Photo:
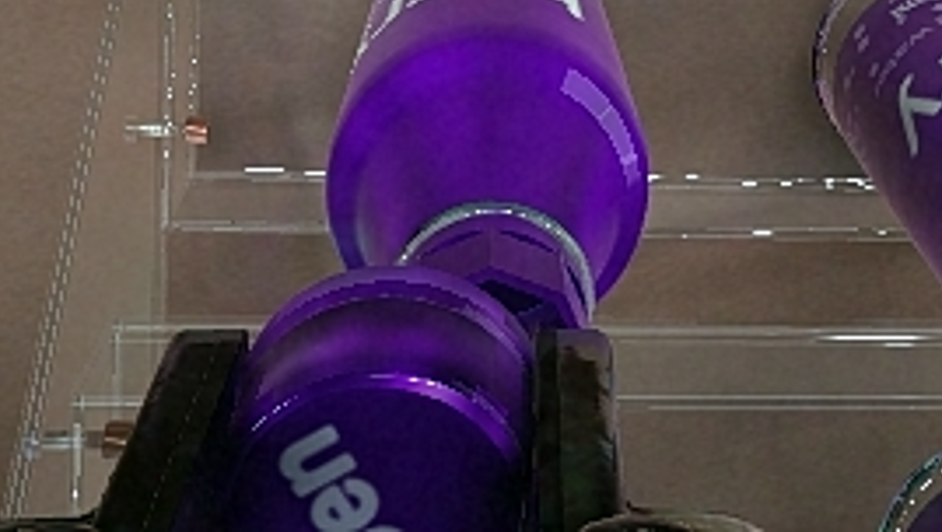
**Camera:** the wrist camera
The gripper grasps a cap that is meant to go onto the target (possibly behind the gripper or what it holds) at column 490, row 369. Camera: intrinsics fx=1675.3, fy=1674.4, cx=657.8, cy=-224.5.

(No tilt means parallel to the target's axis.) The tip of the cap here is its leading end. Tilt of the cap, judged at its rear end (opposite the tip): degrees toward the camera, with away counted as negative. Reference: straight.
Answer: -4.7°
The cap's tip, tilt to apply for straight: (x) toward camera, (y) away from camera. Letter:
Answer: y
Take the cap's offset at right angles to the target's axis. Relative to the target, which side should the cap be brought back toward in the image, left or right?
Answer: Right
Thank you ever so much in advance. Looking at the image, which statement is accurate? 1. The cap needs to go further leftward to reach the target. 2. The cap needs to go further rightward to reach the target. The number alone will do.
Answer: 2
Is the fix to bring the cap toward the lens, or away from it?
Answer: Away from the lens, 10.7 mm.
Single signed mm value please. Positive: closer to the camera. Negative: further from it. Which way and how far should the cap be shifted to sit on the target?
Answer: -10.7
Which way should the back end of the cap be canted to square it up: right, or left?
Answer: It should be canted right.
